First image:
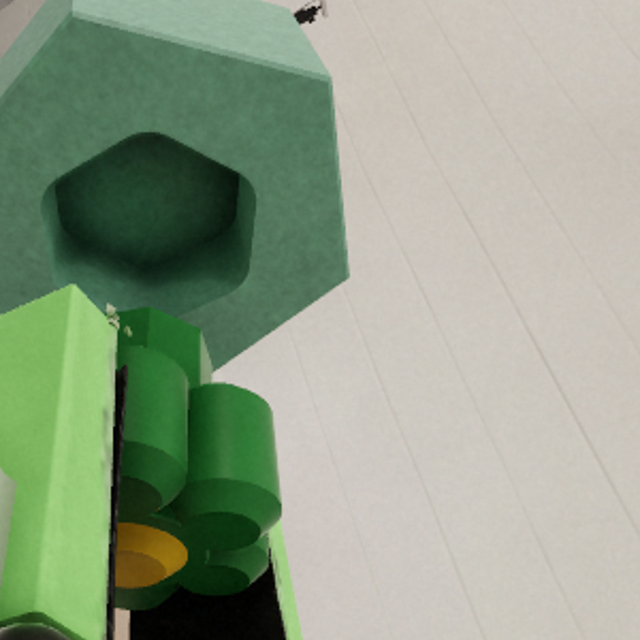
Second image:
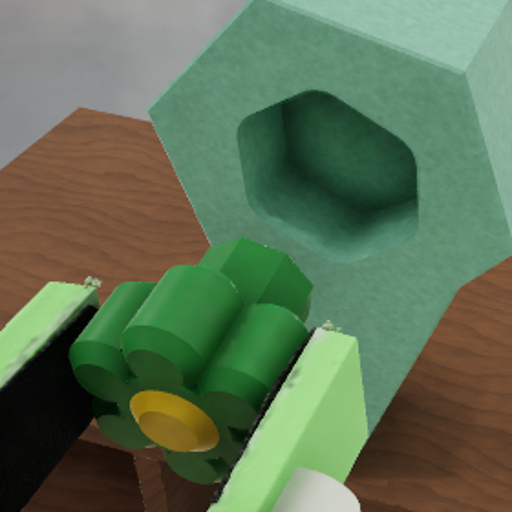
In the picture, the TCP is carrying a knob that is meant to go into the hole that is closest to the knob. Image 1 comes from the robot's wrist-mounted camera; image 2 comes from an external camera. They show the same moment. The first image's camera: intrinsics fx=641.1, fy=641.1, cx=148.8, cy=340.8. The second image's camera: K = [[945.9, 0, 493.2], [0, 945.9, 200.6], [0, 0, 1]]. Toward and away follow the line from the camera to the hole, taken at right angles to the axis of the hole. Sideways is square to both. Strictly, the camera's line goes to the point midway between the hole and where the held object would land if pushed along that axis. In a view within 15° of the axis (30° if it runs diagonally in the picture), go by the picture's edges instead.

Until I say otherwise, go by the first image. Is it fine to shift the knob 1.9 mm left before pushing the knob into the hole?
Not yet. That move goes the wrong way. Tilt the knob's rear end 5 degrees right and 3 degrees to the near side, pivoting on its leading end. Shift the knob 1.9 mm right. Then guide it straight in.
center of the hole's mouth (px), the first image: (149, 240)
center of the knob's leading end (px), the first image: (142, 356)
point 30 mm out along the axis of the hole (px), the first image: (154, 349)
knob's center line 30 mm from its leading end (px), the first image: (126, 537)
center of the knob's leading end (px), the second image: (260, 280)
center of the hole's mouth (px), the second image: (328, 181)
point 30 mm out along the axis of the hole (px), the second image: (264, 270)
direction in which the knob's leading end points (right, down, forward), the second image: [0.24, -0.63, 0.74]
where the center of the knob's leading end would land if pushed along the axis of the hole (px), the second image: (326, 188)
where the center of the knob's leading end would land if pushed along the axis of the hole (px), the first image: (139, 242)
